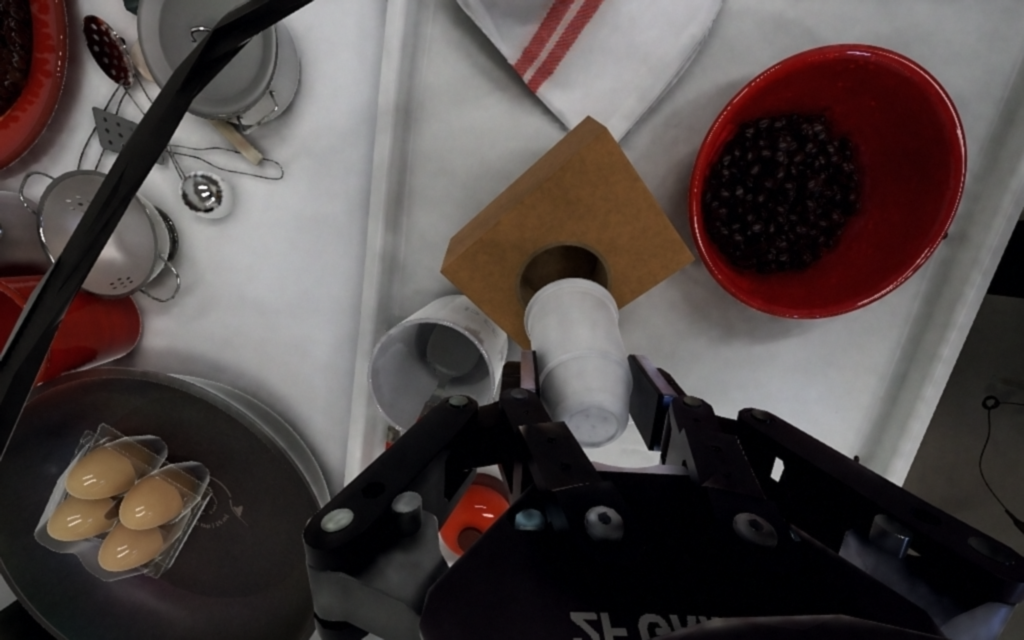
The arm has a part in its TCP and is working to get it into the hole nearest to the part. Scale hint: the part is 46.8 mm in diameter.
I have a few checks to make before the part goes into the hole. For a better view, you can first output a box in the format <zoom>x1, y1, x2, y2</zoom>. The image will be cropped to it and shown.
<zoom>380, 160, 710, 490</zoom>
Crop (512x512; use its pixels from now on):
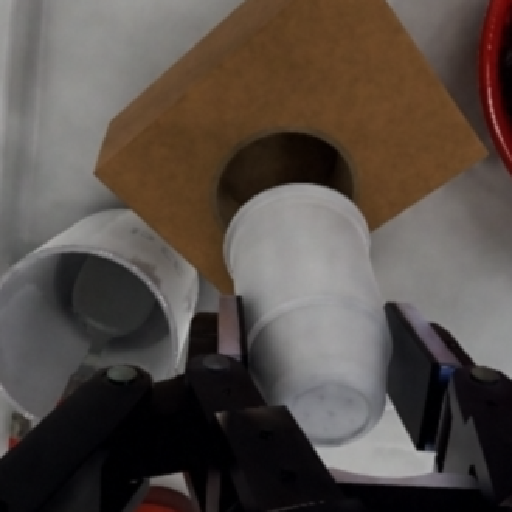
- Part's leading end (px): [295, 246]
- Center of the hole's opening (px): [284, 196]
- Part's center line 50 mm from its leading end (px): [316, 350]
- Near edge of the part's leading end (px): [280, 183]
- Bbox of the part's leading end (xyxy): [224, 181, 368, 303]
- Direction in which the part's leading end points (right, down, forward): [0.02, -0.54, 0.84]
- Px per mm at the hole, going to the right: 2.8
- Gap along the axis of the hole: 28.5 mm
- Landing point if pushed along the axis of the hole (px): [285, 203]
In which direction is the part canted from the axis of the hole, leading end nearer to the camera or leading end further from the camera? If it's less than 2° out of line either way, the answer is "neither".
neither
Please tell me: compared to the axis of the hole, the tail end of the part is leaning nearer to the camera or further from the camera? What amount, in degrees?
Nearer, 1°
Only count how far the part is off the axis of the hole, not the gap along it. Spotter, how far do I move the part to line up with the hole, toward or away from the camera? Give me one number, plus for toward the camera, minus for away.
+3.1 mm
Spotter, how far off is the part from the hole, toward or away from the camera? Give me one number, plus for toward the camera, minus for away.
-3.1 mm
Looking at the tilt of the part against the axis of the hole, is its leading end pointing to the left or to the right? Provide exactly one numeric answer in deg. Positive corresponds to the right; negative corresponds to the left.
1
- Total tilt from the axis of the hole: 2°
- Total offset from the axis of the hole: 3.2 mm
